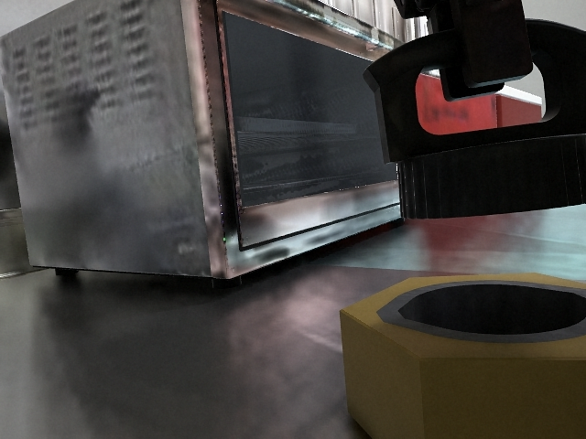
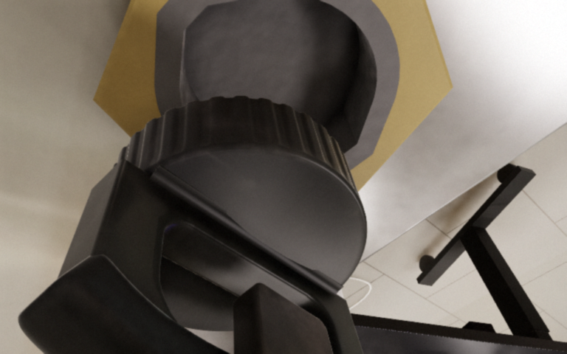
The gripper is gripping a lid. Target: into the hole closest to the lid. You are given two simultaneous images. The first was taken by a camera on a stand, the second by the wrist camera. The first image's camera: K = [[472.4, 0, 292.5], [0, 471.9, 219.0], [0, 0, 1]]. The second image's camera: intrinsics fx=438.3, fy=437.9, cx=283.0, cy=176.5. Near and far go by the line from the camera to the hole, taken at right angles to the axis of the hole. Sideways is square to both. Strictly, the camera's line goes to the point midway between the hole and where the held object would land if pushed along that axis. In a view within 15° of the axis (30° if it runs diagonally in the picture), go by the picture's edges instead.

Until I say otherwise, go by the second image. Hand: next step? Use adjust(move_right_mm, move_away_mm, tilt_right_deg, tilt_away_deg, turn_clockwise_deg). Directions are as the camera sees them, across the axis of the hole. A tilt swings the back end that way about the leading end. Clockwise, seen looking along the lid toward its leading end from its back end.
adjust(18.9, -8.0, -1, 3, 0)
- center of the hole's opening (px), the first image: (491, 305)
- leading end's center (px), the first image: (494, 208)
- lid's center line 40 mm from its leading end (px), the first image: (482, 101)
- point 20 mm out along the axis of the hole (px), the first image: (489, 259)
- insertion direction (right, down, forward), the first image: [0.09, 0.99, 0.10]
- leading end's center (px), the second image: (234, 199)
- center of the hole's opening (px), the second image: (280, 94)
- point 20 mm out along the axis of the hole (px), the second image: (287, 125)
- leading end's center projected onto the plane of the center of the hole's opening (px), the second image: (231, 118)
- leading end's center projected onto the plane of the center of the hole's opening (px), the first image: (499, 320)
